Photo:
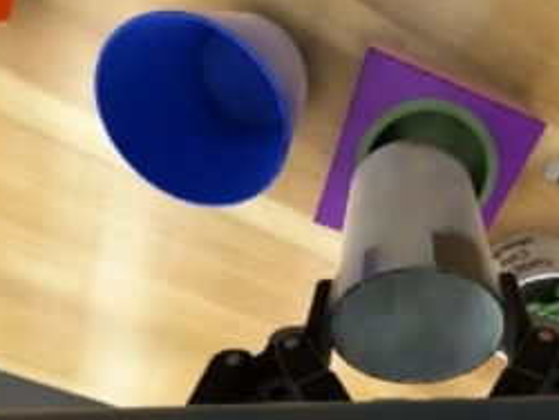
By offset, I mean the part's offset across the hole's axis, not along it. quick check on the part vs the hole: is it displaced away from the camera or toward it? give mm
away from the camera, 6 mm
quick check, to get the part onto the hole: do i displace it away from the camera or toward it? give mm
toward the camera, 6 mm
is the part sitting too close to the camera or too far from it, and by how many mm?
too far from the camera, 6 mm
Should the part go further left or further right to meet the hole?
right
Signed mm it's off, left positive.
9 mm
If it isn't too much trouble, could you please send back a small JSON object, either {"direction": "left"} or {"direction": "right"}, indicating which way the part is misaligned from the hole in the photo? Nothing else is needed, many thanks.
{"direction": "left"}
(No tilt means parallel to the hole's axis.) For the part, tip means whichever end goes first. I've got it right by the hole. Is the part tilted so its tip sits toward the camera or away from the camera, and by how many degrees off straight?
Tip toward the camera, 10°
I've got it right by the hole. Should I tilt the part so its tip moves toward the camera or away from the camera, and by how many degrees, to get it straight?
Tip away from the camera, 10°
